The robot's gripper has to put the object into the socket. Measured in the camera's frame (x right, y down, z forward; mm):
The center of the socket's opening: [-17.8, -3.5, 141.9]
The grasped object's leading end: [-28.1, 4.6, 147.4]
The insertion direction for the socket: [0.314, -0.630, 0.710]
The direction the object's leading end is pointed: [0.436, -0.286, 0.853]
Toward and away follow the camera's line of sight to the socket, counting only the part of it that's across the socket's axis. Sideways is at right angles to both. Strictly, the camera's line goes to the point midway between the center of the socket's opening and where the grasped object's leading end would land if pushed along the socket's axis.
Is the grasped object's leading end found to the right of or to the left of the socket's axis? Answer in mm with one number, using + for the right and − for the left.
-3.2
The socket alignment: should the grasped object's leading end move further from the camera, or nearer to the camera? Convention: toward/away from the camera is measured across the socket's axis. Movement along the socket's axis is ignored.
nearer
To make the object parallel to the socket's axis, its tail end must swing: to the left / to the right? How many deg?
right, 18 degrees
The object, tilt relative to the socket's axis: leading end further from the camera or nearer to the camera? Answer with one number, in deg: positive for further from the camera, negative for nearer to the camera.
14
